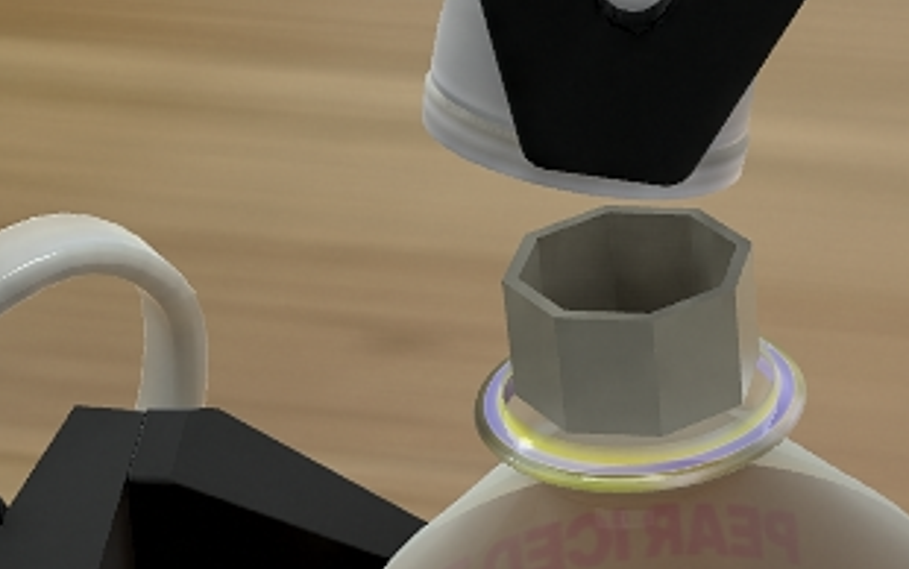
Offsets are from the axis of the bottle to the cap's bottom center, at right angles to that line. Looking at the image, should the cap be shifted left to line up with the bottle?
No
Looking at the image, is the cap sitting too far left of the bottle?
Yes
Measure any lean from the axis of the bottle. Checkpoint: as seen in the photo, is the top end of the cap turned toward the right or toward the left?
right
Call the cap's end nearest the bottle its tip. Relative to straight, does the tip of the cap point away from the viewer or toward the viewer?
toward
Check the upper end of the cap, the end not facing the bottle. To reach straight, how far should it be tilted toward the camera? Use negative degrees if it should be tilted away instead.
8°
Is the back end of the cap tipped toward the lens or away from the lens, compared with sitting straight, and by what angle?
Away from the lens, 8°
